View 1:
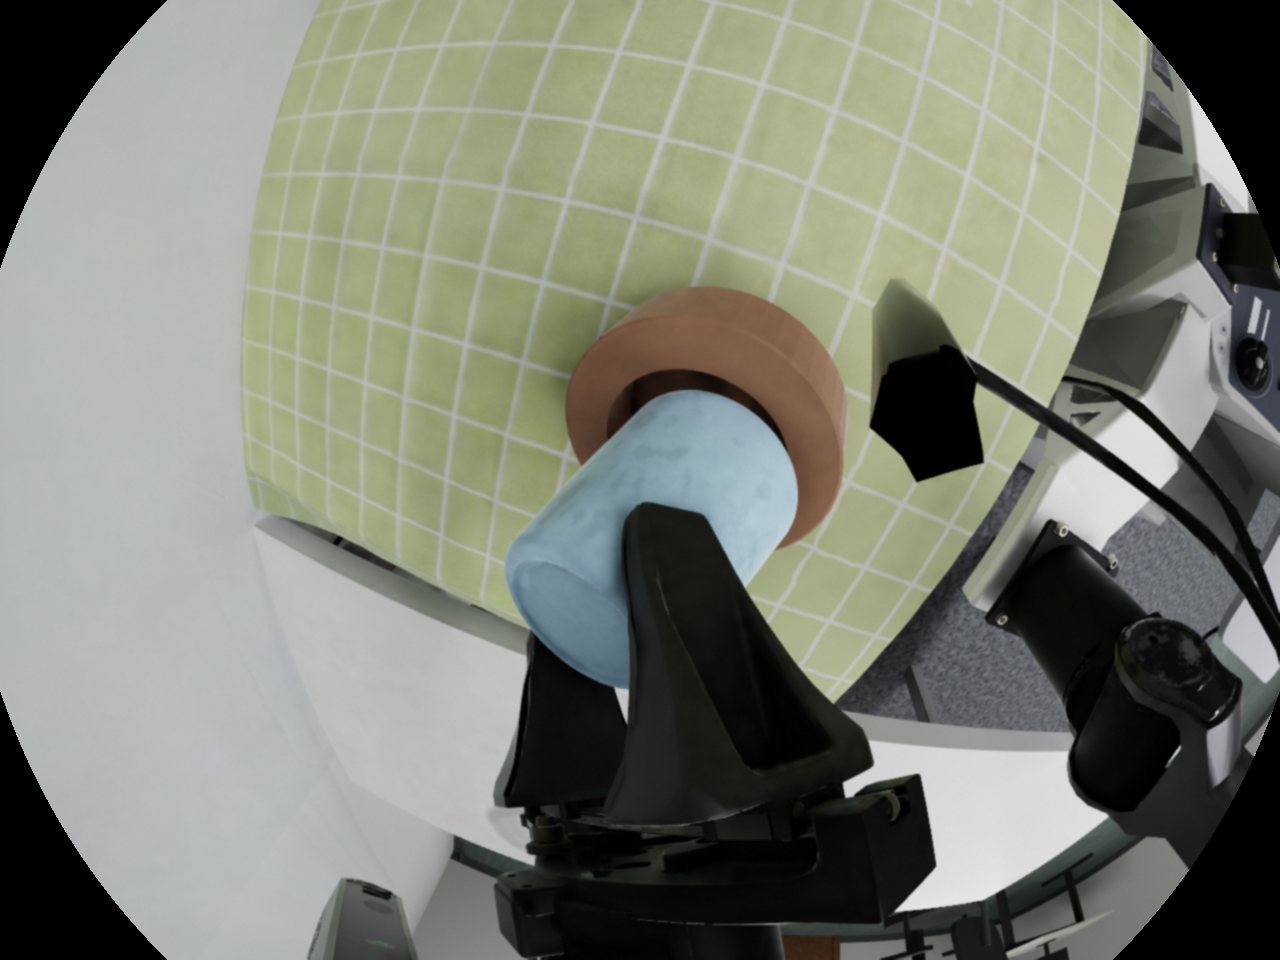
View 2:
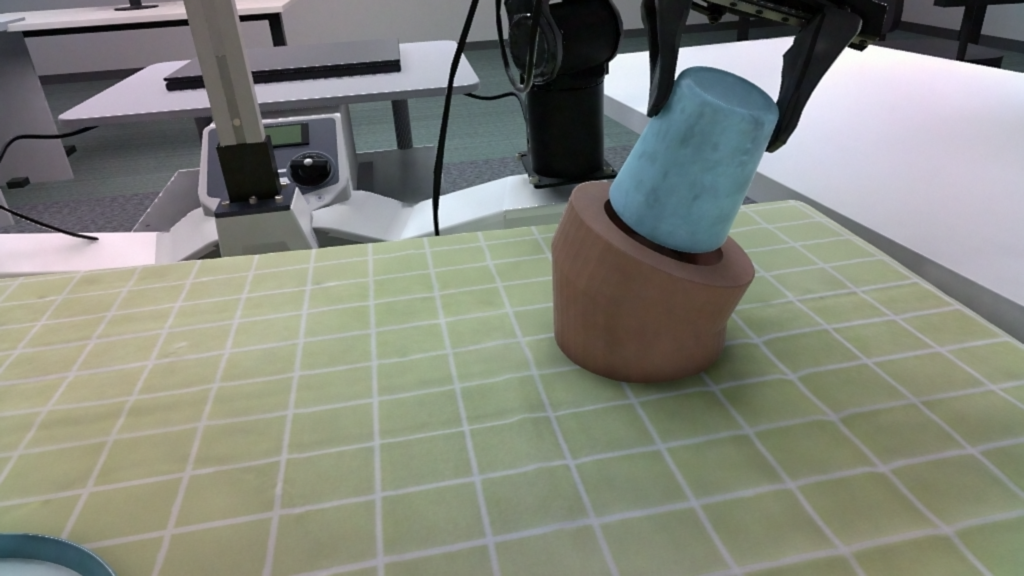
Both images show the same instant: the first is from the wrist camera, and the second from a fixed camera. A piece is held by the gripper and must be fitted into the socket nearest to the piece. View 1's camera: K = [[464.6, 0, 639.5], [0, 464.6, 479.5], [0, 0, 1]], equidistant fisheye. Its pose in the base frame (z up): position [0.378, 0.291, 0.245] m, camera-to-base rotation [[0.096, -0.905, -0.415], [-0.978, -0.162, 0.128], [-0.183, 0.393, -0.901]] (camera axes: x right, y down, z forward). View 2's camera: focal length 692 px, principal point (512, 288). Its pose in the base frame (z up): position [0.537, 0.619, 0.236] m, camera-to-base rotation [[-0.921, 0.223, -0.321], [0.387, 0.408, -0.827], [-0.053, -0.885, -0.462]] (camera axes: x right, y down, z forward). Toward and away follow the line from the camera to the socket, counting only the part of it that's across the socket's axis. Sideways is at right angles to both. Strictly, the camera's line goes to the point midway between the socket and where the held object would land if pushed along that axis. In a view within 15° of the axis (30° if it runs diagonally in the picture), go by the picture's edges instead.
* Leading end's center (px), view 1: (704, 481)
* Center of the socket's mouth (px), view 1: (693, 456)
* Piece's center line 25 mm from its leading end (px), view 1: (674, 515)
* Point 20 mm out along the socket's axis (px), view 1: (676, 488)
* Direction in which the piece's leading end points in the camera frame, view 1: [0.53, -0.48, 0.70]
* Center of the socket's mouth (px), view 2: (663, 229)
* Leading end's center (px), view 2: (668, 211)
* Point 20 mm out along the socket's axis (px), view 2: (678, 200)
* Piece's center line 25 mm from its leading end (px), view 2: (685, 178)
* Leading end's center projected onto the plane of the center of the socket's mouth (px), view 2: (662, 223)
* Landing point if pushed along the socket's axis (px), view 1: (710, 468)

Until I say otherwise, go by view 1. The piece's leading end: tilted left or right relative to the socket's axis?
Right

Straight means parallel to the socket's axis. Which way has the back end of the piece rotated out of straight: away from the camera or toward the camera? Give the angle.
Toward the camera, 5°

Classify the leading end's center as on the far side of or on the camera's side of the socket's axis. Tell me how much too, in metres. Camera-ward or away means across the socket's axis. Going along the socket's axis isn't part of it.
0.002 m to the far side

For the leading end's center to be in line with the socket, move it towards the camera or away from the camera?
Towards
